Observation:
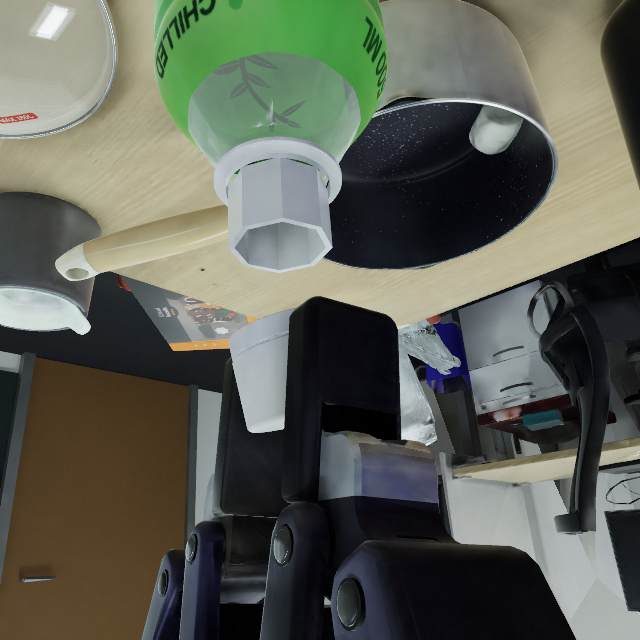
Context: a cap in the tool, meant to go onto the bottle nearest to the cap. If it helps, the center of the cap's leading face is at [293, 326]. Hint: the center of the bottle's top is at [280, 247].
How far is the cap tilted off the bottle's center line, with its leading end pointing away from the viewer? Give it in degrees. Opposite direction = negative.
-8
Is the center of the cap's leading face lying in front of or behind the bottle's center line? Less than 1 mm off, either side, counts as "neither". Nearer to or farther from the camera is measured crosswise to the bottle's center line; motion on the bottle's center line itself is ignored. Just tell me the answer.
neither
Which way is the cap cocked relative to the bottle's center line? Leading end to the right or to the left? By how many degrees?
11° left
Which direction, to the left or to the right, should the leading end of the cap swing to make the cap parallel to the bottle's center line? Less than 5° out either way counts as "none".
right
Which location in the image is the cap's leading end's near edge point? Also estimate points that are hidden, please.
[295, 306]
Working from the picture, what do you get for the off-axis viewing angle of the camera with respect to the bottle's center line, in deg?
59
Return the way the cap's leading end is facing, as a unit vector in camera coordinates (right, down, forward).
[-0.25, -0.94, 0.25]
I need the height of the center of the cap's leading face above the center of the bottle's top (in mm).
20.4
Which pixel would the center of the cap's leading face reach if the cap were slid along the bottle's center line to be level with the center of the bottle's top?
[289, 248]
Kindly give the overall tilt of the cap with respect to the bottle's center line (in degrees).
13
